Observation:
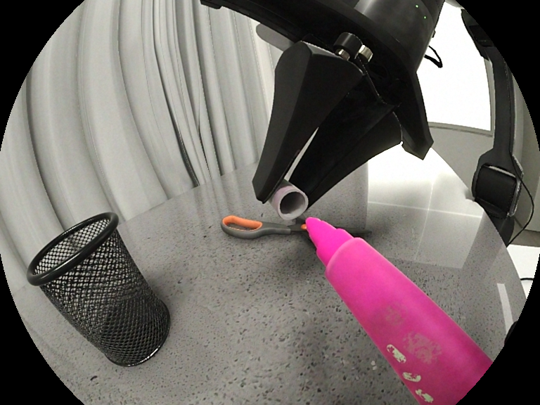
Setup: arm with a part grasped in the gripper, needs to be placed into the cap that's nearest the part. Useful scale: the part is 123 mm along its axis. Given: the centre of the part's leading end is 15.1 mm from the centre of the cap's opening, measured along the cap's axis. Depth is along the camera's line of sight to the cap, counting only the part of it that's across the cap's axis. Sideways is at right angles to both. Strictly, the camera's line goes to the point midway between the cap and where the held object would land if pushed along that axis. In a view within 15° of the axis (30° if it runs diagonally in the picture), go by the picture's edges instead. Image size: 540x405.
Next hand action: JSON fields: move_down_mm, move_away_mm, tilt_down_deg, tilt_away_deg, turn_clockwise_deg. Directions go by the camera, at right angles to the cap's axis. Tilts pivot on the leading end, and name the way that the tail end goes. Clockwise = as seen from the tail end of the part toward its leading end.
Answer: {"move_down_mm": 0.0, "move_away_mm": 0.4, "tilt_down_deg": -1, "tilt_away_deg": 0, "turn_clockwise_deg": 0}

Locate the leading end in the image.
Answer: (308, 219)

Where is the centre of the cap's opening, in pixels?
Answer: (292, 204)

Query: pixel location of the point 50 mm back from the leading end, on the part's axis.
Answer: (407, 325)

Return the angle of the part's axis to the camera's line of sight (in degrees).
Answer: 40 deg

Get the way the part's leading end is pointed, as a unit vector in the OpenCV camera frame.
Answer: [-0.29, -0.38, 0.88]

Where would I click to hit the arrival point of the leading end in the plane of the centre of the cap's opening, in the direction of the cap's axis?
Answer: (292, 204)
